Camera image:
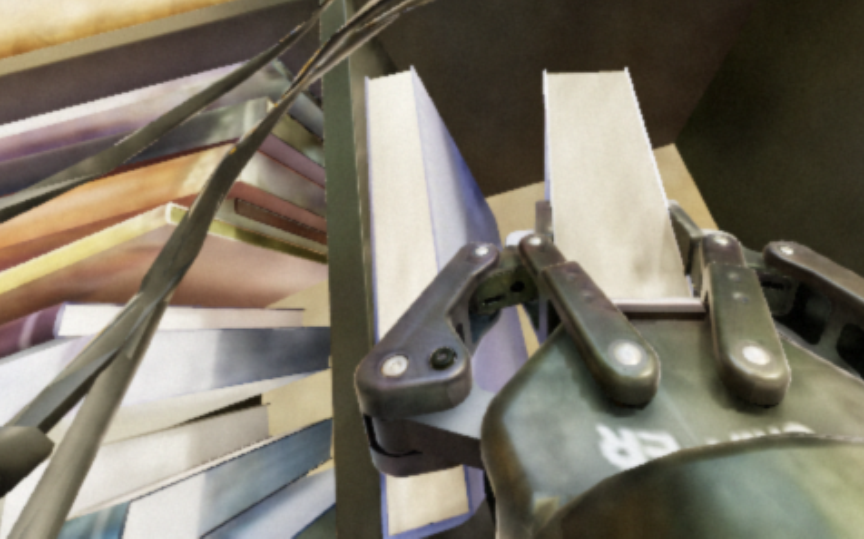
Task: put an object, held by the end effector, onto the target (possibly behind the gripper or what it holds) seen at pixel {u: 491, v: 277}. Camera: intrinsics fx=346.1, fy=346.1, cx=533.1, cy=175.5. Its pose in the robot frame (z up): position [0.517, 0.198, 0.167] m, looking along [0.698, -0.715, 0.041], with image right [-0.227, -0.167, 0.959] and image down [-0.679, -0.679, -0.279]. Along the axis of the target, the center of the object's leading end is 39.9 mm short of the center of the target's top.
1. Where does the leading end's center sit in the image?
(549, 290)
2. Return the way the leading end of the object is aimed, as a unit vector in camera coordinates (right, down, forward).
[-1.00, 0.03, 0.02]
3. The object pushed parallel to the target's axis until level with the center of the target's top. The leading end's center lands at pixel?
(495, 307)
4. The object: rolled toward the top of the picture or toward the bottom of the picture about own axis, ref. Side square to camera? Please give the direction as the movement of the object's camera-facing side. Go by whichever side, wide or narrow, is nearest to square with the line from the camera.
Up
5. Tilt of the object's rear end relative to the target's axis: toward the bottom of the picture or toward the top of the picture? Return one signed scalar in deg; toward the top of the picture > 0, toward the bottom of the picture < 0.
-14.9
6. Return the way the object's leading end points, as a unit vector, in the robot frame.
[0.22, 0.14, -0.97]
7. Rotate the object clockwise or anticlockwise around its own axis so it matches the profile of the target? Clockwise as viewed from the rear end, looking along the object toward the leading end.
Anticlockwise
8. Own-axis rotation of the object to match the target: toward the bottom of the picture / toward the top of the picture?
Down
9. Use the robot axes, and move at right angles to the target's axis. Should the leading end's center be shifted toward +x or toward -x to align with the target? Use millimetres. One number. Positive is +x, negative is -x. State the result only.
25.6
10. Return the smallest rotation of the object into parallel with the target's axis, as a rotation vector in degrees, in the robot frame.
[-8, 13, 0]
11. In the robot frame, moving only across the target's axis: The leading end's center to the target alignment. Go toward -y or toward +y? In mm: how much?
Can't tell exactly from this view: probably between 8.0 mm -y and 4.0 mm +y. A closer look or another angle would help.
